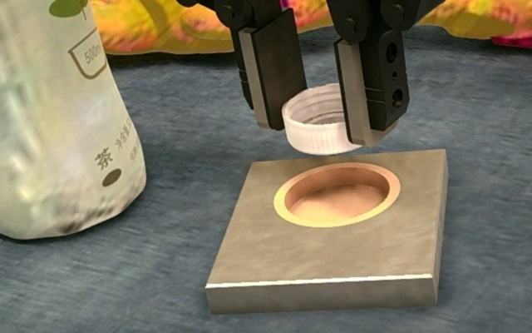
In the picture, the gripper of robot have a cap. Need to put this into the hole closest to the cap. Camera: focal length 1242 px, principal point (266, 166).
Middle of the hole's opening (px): (336, 193)
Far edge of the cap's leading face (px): (331, 113)
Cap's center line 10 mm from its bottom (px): (330, 107)
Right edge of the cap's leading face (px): (381, 126)
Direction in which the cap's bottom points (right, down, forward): [0.16, 0.87, 0.46]
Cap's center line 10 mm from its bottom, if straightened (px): (330, 107)
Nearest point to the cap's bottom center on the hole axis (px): (328, 146)
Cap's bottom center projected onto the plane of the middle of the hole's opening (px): (341, 180)
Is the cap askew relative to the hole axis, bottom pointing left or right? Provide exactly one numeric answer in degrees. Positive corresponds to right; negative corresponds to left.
0
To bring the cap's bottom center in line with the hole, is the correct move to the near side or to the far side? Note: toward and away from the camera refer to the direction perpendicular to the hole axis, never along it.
Near side
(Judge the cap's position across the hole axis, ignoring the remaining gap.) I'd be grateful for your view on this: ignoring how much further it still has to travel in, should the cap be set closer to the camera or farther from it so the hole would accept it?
closer
